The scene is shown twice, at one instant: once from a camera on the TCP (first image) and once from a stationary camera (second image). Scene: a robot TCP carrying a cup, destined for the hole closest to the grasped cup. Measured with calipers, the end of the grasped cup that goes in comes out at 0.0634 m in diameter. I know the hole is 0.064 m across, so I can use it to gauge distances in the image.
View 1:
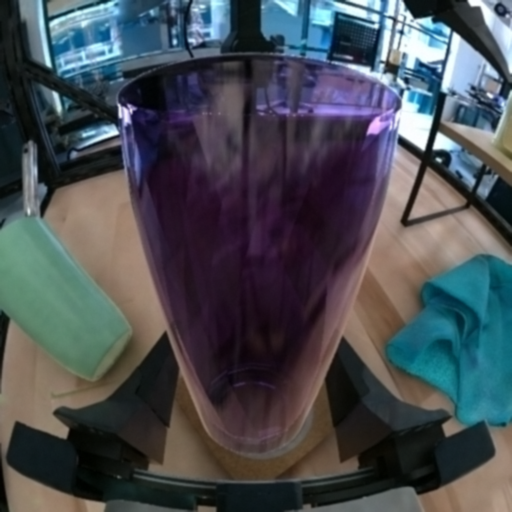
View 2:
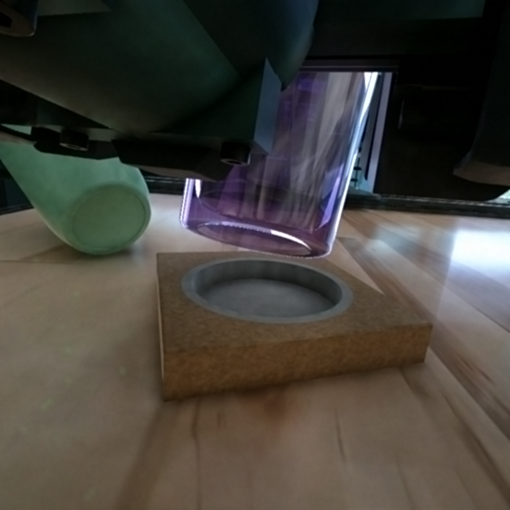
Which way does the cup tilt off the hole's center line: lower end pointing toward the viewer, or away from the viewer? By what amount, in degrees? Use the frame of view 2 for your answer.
Toward, 24°
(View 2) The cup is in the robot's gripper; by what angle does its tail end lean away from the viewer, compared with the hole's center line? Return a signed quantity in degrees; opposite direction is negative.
+24
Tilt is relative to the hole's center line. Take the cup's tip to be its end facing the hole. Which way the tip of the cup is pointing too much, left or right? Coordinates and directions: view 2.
It points too much to the left.
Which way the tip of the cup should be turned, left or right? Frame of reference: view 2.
It should be turned to the right.
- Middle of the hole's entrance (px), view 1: (260, 407)
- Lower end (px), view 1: (252, 410)
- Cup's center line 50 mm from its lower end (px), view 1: (253, 354)
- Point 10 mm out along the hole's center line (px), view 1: (261, 405)
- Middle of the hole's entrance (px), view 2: (266, 282)
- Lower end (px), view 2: (254, 241)
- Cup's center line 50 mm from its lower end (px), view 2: (277, 128)
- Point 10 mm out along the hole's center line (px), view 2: (268, 260)
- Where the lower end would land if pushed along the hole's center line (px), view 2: (251, 283)
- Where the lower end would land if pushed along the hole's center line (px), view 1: (252, 414)
